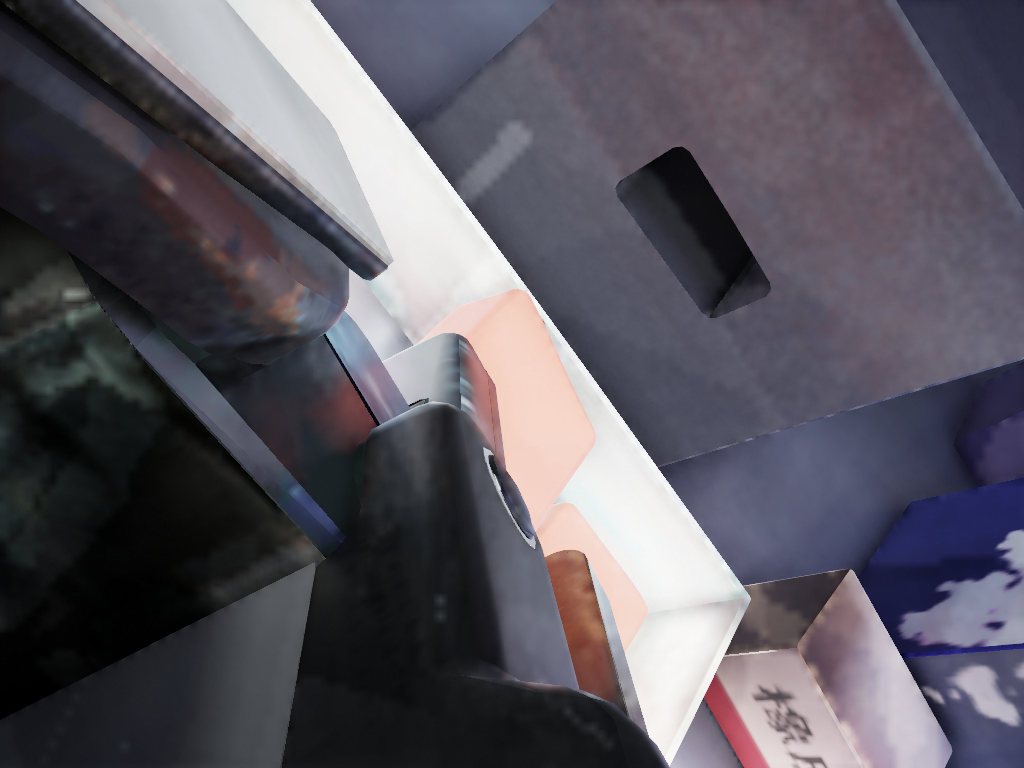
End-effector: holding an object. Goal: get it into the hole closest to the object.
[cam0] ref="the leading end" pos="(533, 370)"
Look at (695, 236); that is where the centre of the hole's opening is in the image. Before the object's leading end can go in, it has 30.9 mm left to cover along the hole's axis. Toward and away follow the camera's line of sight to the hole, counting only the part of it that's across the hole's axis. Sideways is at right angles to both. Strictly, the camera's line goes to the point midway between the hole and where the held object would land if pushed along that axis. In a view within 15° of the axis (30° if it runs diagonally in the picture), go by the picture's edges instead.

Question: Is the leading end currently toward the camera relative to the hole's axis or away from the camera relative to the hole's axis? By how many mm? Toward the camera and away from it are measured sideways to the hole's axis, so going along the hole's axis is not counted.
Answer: away, 7.4 mm
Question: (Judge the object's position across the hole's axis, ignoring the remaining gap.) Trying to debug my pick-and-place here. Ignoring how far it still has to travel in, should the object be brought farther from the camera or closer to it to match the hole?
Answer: Closer
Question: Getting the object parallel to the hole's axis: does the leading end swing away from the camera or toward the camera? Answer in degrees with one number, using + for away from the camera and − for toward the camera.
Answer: -5
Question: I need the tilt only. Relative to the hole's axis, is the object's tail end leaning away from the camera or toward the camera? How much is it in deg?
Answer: toward, 5°
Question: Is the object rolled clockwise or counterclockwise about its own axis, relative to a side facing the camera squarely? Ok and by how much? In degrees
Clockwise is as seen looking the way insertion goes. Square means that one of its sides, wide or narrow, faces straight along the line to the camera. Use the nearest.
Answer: clockwise, 28°
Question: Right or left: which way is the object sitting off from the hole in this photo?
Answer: left
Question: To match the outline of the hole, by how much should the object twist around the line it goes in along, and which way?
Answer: Anticlockwise, 11°.
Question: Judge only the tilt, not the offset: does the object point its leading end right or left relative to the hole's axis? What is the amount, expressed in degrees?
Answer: left, 1°
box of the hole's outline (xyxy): [616, 149, 768, 317]
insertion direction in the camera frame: [0.51, -0.58, 0.64]
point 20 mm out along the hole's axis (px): (632, 314)
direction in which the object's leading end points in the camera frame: [0.46, -0.55, 0.70]
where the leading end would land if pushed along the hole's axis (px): (640, 246)
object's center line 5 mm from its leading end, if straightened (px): (512, 394)
